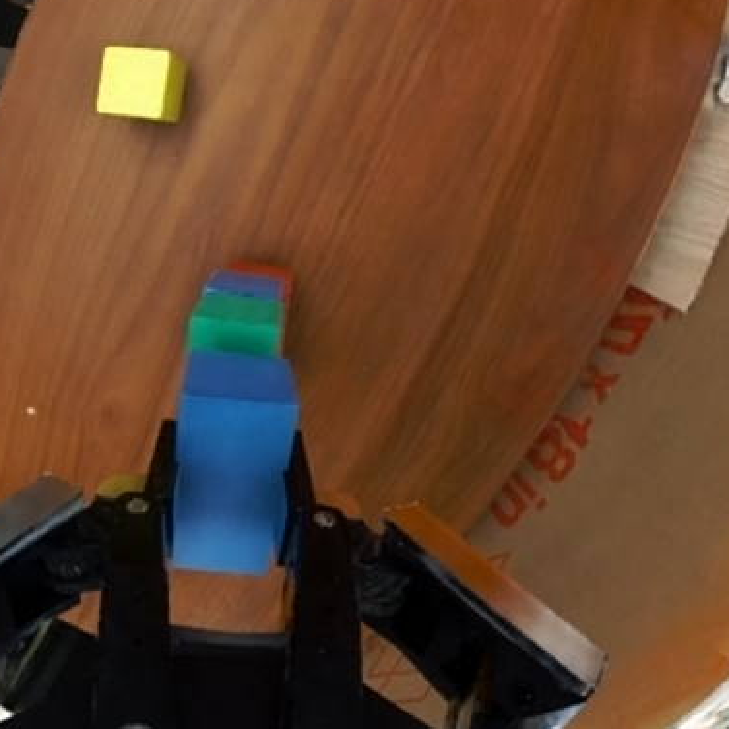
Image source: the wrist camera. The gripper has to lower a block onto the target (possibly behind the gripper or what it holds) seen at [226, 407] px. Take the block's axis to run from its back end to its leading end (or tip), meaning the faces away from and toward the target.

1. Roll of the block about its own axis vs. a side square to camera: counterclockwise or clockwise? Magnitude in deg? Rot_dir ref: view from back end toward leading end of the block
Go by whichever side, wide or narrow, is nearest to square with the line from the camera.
Clockwise, 4°
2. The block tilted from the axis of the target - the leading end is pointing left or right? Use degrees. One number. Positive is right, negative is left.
-7
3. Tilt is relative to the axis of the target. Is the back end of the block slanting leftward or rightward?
It slants rightward.
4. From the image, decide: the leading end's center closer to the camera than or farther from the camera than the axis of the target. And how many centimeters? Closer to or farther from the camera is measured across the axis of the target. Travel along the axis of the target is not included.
Farther, 0.6 cm
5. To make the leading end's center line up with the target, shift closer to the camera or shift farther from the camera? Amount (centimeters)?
Closer, 0.6 cm
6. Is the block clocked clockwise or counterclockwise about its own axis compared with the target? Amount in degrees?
Clockwise, 1°
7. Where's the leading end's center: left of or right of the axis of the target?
Right
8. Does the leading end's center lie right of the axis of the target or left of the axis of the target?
Right
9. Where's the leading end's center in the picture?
[228, 439]
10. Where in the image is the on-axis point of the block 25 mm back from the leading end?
[227, 488]
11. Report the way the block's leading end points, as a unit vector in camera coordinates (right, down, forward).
[-0.02, -0.30, 0.95]
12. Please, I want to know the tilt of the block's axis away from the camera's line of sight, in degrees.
33°
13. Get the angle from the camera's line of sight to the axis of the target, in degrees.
29°
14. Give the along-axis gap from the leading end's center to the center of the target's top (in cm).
0.9 cm
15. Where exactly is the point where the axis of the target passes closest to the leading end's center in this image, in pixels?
[221, 421]
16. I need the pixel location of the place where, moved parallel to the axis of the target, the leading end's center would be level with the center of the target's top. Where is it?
[232, 425]
